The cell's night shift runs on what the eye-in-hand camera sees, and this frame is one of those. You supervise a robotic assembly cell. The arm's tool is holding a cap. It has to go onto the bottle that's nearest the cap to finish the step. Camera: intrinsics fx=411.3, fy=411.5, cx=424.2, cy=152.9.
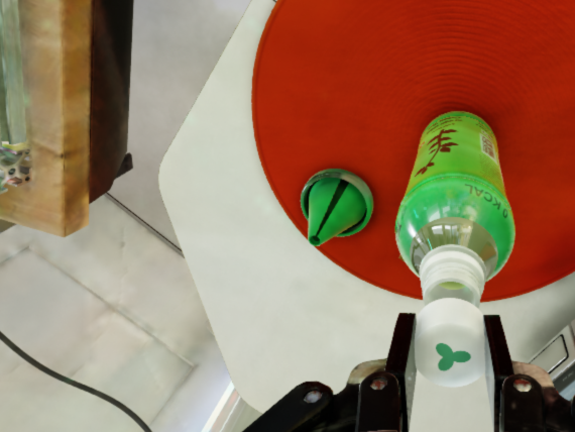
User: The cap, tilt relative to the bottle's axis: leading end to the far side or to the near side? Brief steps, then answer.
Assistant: Leading end at (450,328)
10 mm back along its center line: (451,345)
If it were straight, that would be at (450,347)
The difference has a component of 1.9 px to the near side
At about 1.91 px/mm, that's 1.9 / 1.91 = 1.0 mm
Its rear end leans asin(1.0 / 10) = 6° that way, so its leading end points to the far side
=> far side
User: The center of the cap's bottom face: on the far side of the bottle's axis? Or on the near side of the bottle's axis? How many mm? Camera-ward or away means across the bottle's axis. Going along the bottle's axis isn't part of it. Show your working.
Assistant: Leading end at (450,328), bottle at (451,301)
Gap along the axis ≈ 11.9 mm
Pushed straight on, it lands at (451,307)
Its miss has a component of 6.5 px to the far side
Scale that way ≈ 1.79 px/mm
Offset = 6.5 / 1.79 = 3.6 mm
=> far side, 3.6 mm
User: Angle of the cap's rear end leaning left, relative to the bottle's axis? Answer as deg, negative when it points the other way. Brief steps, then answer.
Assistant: Leading end at (450,328)
10 mm back along its center line: (451,345)
If it were straight, that would be at (450,347)
The difference has a component of 0.8 px right
At about 2.53 px/mm, that's 0.8 / 2.53 = 0.3 mm
Its rear end leans asin(0.3 / 10) = 2° that way, so its leading end points left
=> -2
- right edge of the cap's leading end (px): (487,330)
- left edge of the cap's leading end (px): (414,326)
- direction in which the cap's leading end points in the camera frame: [0.06, -0.27, 0.96]
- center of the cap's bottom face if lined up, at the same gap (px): (450,321)
